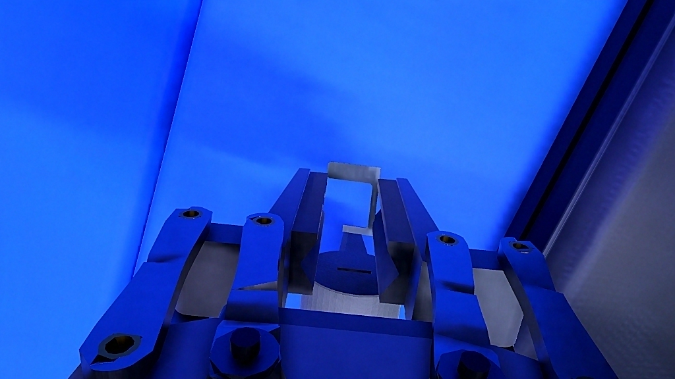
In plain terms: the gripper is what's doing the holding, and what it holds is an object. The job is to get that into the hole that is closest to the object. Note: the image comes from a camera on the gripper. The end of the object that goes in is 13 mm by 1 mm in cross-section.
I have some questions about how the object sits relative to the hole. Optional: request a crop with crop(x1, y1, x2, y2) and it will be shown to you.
crop(250, 160, 430, 340)
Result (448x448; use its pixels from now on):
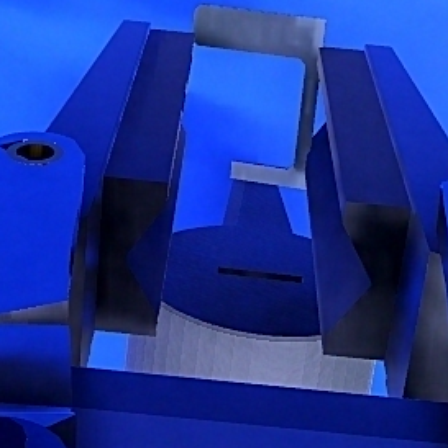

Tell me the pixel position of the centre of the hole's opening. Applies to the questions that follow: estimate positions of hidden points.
(260, 275)

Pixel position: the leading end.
(268, 183)

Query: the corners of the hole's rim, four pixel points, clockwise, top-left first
(218, 267), (302, 276), (303, 282), (217, 273)

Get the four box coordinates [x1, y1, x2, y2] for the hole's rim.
[217, 267, 303, 282]

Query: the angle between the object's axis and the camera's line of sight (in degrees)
74°

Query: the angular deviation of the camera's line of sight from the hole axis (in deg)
65°

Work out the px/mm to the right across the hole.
5.9

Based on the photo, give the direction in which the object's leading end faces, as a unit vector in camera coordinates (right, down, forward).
[-0.10, 0.98, 0.17]

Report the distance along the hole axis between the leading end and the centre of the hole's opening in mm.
14.8 mm

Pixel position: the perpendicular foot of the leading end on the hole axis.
(271, 193)

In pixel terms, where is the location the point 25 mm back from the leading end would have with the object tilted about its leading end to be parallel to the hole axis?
(287, 40)

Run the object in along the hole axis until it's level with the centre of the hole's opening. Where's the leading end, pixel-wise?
(257, 262)

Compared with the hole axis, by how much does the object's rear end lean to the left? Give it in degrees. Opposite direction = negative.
+1

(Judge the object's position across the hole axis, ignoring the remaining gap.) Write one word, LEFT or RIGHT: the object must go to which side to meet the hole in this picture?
RIGHT

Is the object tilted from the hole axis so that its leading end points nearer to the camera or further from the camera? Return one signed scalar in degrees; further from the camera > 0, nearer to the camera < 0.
-4

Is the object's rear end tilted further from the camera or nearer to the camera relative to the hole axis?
Further

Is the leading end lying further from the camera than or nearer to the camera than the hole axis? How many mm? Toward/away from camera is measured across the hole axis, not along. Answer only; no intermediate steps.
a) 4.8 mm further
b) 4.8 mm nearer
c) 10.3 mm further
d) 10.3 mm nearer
a

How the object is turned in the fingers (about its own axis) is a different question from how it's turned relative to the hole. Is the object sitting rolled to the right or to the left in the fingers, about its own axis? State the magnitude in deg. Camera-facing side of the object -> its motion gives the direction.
Left, 11°

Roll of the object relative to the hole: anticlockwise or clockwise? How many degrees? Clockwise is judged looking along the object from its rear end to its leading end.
Clockwise, 11°

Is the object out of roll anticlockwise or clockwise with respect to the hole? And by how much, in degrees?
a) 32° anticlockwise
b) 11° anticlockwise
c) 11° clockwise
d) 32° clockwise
c
